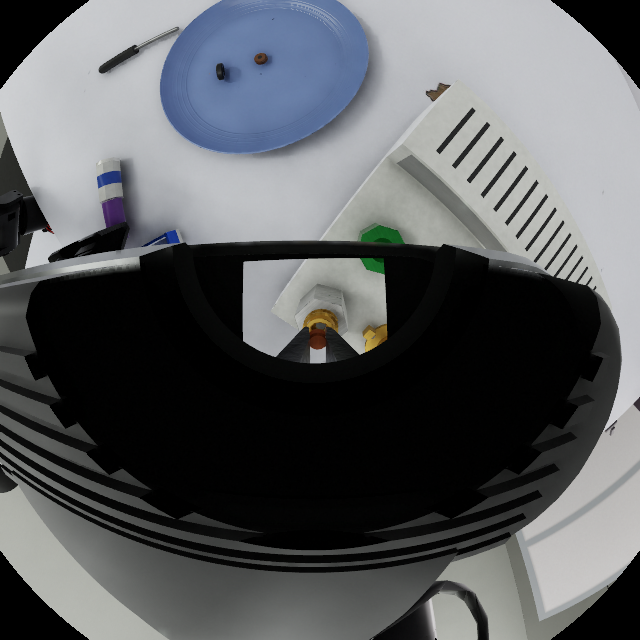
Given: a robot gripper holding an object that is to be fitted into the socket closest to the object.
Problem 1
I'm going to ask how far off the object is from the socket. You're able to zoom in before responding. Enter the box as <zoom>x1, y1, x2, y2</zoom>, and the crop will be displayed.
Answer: <zoom>280, 280, 380, 380</zoom>
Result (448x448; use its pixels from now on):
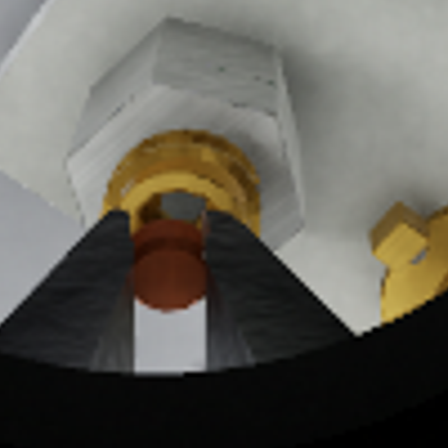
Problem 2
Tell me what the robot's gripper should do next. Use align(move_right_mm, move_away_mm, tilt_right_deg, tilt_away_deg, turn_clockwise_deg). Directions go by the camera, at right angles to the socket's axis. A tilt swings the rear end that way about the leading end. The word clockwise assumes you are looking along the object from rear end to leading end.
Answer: align(1.1, 3.8, -5, -4, 0)
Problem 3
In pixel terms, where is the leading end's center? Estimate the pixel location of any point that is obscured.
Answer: [168, 251]
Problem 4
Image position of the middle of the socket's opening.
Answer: [179, 234]
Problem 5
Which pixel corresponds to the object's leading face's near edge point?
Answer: [174, 214]
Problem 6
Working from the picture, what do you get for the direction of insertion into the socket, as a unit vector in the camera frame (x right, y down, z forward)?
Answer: [0.07, -0.43, 0.90]
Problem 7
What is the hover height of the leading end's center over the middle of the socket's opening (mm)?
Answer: 12.4
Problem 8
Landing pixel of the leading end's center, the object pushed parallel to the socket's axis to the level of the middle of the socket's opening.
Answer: [174, 210]
